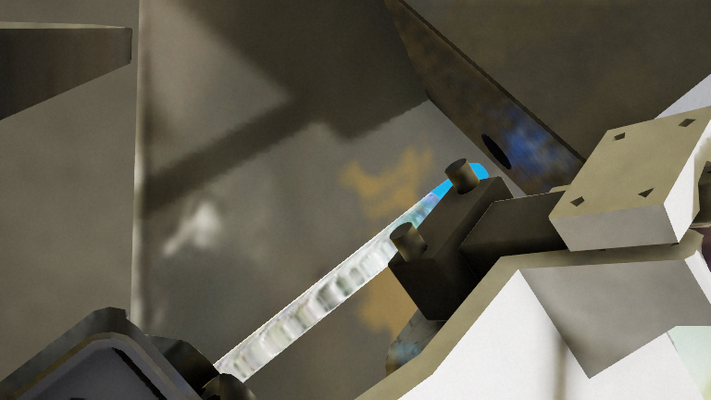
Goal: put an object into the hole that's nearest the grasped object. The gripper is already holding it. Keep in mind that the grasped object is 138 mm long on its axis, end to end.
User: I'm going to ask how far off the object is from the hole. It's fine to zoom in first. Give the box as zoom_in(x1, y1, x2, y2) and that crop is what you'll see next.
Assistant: zoom_in(400, 80, 590, 270)
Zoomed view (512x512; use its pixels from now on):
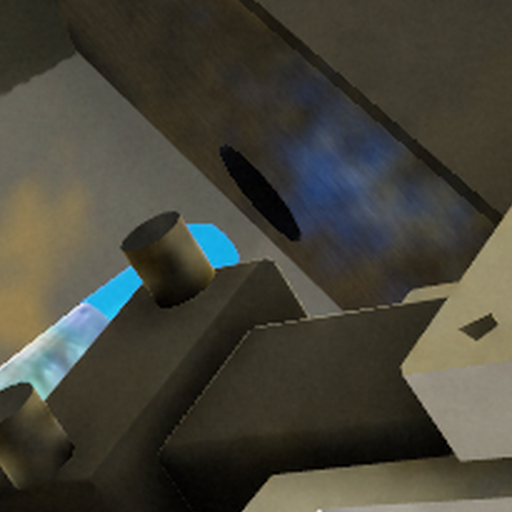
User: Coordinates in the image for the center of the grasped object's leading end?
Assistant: (222, 243)
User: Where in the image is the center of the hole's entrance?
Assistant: (259, 193)
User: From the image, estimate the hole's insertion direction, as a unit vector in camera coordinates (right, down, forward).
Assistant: [0.78, -0.62, 0.01]
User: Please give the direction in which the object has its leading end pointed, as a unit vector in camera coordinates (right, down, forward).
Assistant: [0.78, -0.61, 0.14]
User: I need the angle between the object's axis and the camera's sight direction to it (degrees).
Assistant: 72.0
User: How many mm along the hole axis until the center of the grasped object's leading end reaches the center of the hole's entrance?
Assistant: 6.7 mm
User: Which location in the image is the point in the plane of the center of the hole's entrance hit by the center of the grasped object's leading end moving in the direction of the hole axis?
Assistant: (274, 202)
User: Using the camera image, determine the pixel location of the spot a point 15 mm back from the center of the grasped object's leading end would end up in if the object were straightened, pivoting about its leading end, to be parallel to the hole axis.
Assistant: (105, 335)
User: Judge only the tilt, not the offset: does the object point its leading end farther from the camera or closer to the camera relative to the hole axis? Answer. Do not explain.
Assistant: Farther
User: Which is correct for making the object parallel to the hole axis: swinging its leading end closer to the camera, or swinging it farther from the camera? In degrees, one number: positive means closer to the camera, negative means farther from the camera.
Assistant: 8.0
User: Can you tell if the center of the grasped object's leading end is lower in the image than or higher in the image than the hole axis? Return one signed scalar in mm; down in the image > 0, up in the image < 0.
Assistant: 1.6
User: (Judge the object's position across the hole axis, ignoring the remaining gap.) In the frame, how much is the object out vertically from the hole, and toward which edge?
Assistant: 1.6 mm, toward the bottom edge
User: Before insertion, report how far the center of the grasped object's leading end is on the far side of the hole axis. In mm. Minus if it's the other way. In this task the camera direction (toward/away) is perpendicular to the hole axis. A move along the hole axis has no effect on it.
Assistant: -2.7
